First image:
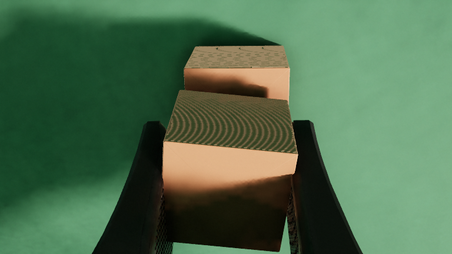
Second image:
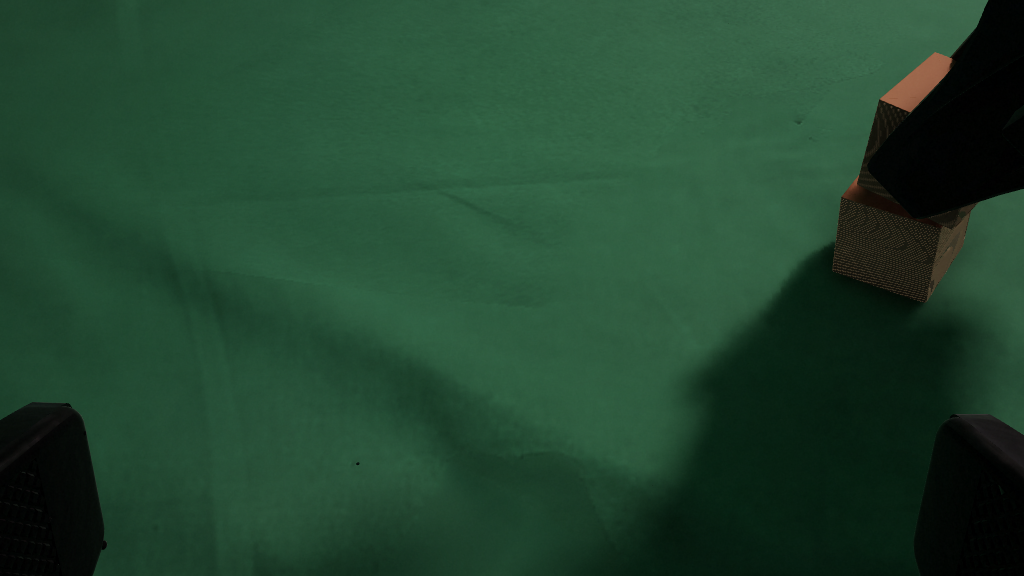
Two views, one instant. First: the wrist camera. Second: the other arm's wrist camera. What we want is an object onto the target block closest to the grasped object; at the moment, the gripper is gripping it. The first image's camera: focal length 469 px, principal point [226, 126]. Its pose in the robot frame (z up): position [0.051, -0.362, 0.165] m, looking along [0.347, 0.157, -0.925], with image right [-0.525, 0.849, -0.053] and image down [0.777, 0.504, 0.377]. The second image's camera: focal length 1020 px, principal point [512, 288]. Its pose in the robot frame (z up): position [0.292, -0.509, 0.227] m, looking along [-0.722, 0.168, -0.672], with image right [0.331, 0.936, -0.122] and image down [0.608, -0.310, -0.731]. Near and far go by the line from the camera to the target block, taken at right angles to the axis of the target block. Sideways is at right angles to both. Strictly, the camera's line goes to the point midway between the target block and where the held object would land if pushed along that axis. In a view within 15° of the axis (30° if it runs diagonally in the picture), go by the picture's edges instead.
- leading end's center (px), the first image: [228, 140]
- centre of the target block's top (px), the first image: [236, 115]
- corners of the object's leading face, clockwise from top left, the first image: [179, 89], [288, 99], [273, 186], [175, 176]
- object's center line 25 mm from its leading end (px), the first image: [225, 189]
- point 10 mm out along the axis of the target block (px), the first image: [235, 128]
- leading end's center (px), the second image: [929, 181]
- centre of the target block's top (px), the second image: [910, 183]
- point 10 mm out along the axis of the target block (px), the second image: [915, 156]
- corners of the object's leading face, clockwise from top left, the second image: [855, 184], [909, 135], [1003, 177], [952, 230]
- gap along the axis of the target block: 5 mm
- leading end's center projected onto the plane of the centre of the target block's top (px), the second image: [927, 193]
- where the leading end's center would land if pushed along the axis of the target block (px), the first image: [229, 133]

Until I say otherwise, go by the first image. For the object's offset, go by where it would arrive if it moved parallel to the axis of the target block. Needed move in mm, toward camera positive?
6 mm

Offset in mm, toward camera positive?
-6 mm

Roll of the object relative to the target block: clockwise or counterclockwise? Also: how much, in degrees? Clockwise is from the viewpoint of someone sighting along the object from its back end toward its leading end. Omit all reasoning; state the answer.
clockwise, 7°

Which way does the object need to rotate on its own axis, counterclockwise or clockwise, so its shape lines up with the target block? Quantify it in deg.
counterclockwise, 7°

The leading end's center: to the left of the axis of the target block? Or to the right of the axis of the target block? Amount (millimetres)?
left, 2 mm

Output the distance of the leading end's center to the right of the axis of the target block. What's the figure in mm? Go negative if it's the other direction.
-2

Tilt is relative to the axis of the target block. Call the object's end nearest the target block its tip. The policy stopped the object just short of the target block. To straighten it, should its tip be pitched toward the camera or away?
Its tip should be pitched away from the camera.

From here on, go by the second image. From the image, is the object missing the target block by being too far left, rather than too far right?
No

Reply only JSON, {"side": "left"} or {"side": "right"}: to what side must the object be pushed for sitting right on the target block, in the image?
{"side": "left"}
